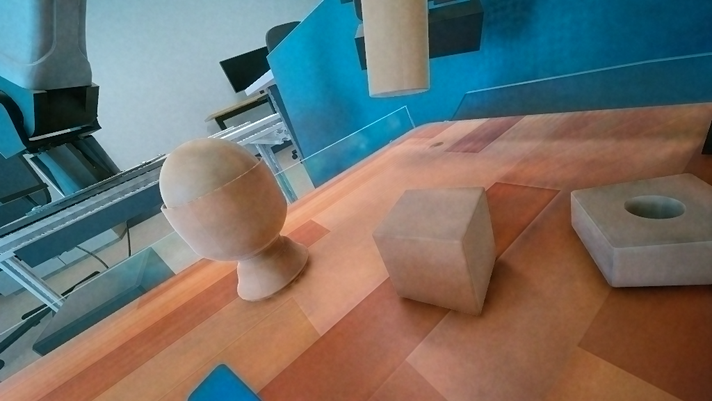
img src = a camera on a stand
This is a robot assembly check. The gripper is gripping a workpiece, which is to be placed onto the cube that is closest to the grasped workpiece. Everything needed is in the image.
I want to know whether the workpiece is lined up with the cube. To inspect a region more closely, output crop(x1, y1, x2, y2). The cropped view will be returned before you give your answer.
crop(190, 0, 550, 360)
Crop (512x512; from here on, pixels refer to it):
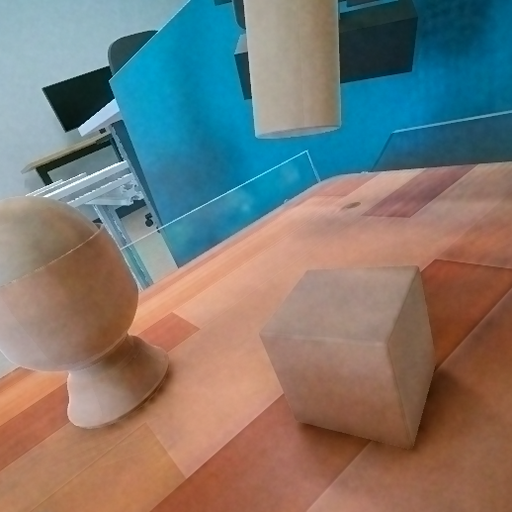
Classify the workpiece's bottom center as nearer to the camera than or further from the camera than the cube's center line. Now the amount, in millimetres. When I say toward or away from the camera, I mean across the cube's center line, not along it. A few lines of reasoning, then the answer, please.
Bottom at (297, 133), cube at (337, 298)
Gap along the axis ≈ 37.5 mm
Pushed straight on, it lands at (346, 301)
Its miss has a component of 4.8 px nearer to the camera
Scale that way ≈ 2.36 px/mm
Offset = 4.8 / 2.36 = 2.0 mm
=> Nearer, 2.0 mm
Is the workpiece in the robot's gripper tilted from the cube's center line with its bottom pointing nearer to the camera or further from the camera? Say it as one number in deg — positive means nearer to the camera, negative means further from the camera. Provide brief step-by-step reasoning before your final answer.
If it were straight, the workpiece would be seen about 82° from end-on
It's seen about 94° from end-on
Its rear end leans 94 - 82 = 12° further from the camera, so its bottom points nearer to the camera
=> +12
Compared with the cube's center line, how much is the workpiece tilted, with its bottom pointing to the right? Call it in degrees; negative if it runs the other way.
-14
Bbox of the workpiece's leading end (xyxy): [255, 127, 341, 139]
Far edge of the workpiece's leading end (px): (296, 136)
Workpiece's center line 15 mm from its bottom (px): (292, 40)
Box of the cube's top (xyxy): [256, 263, 420, 344]
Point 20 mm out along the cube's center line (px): (314, 219)
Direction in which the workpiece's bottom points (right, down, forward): [0.10, 0.95, 0.29]
